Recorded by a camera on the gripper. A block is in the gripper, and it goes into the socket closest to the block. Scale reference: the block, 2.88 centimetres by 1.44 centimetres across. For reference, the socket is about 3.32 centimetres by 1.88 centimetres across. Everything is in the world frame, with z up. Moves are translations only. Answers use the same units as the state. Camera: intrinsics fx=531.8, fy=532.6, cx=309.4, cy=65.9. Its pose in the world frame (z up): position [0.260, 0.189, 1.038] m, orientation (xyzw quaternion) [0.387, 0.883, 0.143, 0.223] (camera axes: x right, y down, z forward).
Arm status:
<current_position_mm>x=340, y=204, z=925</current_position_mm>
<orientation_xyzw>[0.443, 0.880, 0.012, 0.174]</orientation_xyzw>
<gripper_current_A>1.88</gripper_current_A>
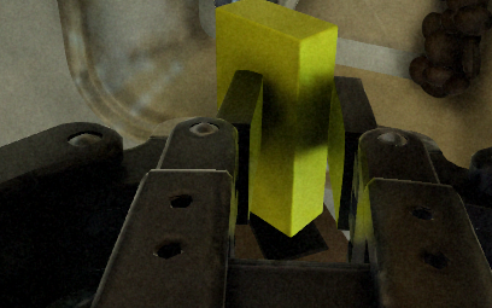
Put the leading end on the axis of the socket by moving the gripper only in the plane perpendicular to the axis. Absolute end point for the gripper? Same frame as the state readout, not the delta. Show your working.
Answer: Now at x=340, y=204, z=925
Move by x=1, y=-1, z=-15
x: 340 + 1 = 341
y: 204 - 1 = 203
z: 925 - 15 = 910
Answer: x=341, y=203, z=910

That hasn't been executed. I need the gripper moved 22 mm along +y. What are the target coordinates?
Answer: x=340, y=226, z=925
